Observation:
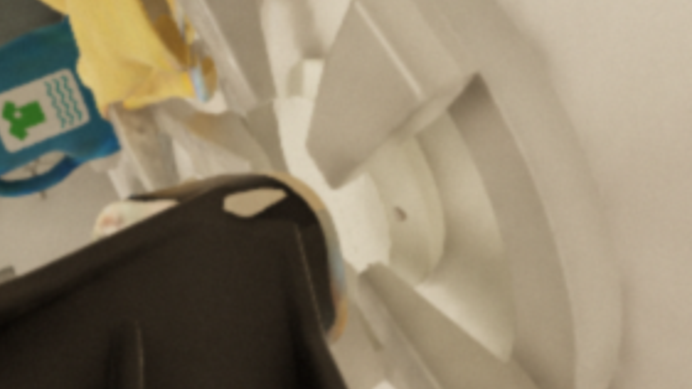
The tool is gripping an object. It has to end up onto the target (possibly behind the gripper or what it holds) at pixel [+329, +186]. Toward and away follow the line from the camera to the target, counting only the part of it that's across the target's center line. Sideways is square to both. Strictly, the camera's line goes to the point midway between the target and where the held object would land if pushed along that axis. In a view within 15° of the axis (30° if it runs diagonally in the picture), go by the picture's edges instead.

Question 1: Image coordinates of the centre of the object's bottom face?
[279, 257]
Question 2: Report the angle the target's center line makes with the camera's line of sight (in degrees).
69°
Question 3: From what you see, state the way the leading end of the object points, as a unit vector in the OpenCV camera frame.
[0.60, -0.16, 0.78]
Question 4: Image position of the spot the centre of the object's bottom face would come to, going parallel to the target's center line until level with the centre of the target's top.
[396, 191]
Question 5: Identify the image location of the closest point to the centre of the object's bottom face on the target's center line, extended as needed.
[228, 240]
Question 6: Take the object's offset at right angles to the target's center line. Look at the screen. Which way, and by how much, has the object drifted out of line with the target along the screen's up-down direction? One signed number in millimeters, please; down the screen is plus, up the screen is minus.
+7 mm
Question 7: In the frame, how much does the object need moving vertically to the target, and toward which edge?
7 mm, toward the top edge
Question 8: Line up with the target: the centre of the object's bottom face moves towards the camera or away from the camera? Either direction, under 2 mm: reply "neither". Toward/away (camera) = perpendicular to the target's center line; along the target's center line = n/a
Away
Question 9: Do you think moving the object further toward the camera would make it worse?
Yes
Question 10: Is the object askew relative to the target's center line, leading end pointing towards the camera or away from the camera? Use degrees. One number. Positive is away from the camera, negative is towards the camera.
28
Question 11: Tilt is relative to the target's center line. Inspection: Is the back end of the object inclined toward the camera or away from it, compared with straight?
The back end is inclined 28° toward the camera.
